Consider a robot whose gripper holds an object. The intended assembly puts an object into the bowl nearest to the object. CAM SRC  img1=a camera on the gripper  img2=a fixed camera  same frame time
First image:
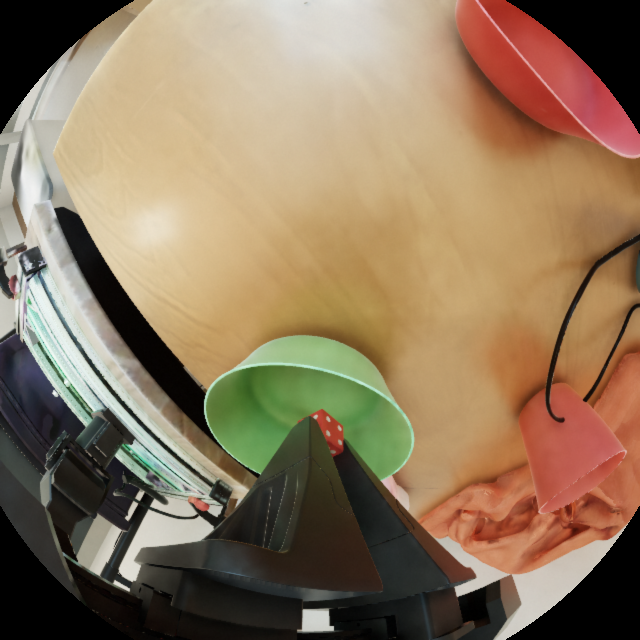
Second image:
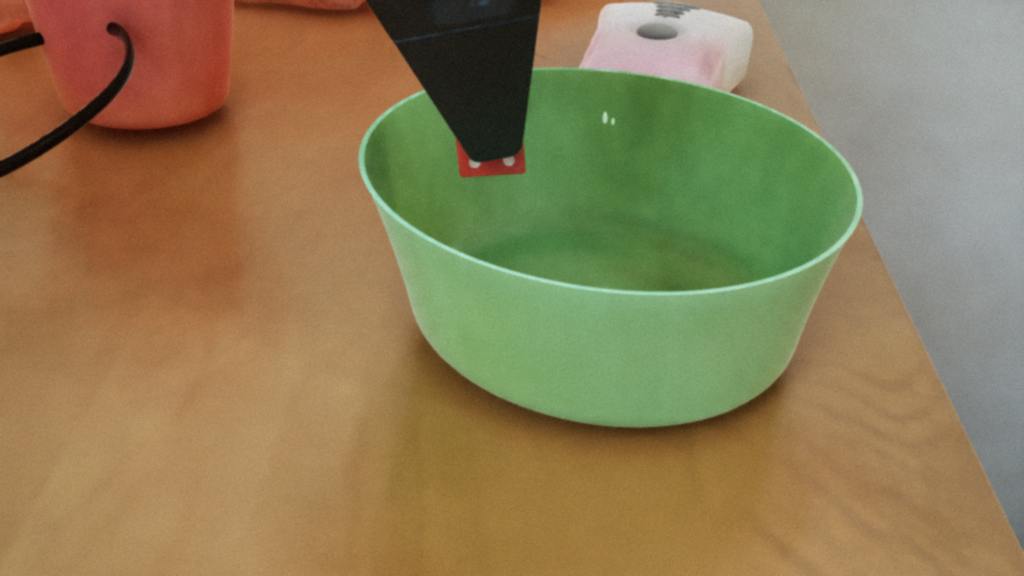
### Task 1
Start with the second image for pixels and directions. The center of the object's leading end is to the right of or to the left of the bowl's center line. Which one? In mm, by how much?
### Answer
Left, 27.0 mm
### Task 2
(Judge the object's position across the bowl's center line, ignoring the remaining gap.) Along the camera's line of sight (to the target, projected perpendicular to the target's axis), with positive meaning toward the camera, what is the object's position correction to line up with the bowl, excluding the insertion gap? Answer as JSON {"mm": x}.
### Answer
{"mm": -22.3}
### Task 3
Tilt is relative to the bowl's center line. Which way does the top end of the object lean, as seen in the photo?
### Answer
Left
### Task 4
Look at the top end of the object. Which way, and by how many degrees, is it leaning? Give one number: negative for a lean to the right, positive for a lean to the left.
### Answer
+5.8°
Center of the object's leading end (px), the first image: (320, 423)
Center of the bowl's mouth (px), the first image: (303, 446)
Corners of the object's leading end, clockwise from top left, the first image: (296, 420), (322, 407), (344, 425), (318, 437)
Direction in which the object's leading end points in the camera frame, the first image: [0.06, -0.44, 0.90]
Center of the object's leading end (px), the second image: (491, 162)
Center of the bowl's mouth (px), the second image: (608, 161)
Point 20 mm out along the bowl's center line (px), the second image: (617, 83)
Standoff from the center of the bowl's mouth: 7.7 mm
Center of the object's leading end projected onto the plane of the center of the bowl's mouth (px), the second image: (489, 193)
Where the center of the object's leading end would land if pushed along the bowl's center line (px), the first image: (323, 410)
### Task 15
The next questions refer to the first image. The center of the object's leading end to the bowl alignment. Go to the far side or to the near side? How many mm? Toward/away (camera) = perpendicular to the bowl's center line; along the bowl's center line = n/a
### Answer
Far side, 34.6 mm
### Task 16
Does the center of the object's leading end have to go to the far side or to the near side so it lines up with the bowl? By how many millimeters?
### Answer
Far side, 34.6 mm
